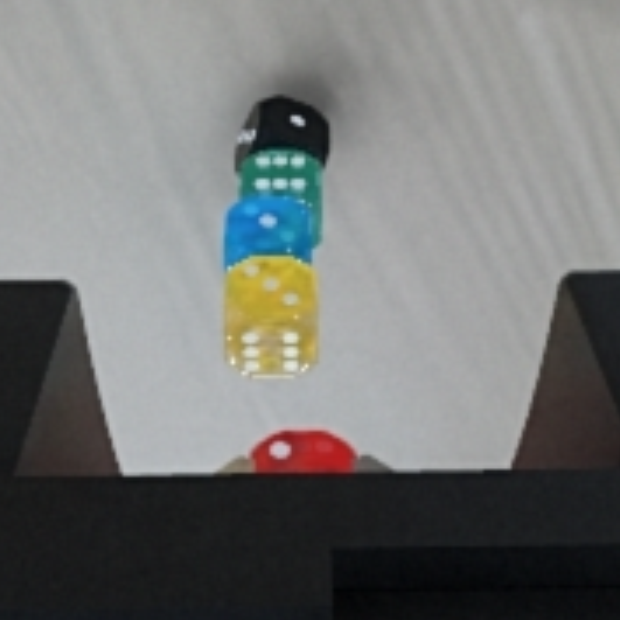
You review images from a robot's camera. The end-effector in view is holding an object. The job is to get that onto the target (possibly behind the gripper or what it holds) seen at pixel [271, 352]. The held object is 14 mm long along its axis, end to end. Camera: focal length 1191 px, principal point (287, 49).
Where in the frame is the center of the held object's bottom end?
(302, 461)
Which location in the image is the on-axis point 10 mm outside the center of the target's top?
(270, 407)
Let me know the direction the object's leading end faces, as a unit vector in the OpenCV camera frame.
[-0.01, -0.50, 0.86]
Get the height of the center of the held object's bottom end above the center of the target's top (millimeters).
19 mm
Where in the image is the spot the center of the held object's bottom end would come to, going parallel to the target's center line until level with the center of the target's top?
(301, 351)
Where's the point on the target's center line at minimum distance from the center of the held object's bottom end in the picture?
(269, 462)
